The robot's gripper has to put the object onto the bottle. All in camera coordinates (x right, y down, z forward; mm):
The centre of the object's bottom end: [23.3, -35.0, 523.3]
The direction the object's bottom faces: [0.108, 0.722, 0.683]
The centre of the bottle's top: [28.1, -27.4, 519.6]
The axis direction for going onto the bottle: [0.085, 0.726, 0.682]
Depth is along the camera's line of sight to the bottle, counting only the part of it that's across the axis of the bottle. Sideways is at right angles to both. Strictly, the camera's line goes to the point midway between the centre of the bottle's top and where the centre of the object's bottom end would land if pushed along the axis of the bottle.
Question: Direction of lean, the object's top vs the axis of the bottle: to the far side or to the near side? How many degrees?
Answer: Near side, 0.2°
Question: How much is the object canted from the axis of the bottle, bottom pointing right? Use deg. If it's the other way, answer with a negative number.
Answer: +1.3
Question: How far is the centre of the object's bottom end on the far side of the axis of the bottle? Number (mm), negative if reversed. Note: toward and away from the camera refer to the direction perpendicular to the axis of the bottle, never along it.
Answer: +7.9
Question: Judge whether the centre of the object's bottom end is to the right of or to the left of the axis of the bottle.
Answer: Left
